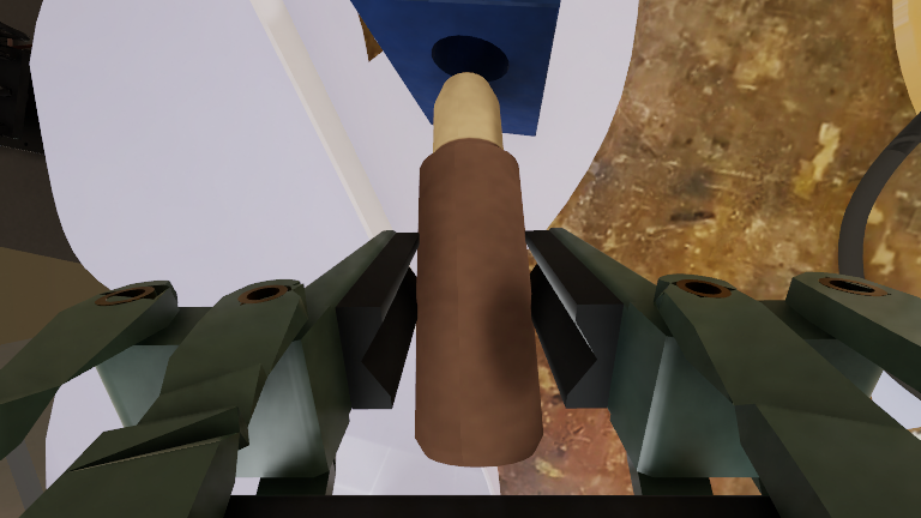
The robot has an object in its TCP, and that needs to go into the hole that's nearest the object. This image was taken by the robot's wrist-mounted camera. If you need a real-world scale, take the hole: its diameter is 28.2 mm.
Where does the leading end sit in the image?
x=465, y=90
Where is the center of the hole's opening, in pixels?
x=470, y=61
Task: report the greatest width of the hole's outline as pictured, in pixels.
80 px
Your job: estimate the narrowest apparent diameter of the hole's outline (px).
45 px
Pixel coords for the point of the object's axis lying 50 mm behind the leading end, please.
x=470, y=214
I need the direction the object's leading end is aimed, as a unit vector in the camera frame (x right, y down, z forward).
[-0.03, -0.96, 0.27]
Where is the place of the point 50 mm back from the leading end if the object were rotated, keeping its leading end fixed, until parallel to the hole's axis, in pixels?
x=443, y=222
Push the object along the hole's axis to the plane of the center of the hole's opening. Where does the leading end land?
x=469, y=67
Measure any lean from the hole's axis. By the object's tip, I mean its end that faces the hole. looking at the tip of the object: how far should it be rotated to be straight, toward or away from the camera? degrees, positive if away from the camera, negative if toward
-20°
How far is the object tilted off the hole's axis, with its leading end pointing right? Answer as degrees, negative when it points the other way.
-10
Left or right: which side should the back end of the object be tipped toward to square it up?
Left
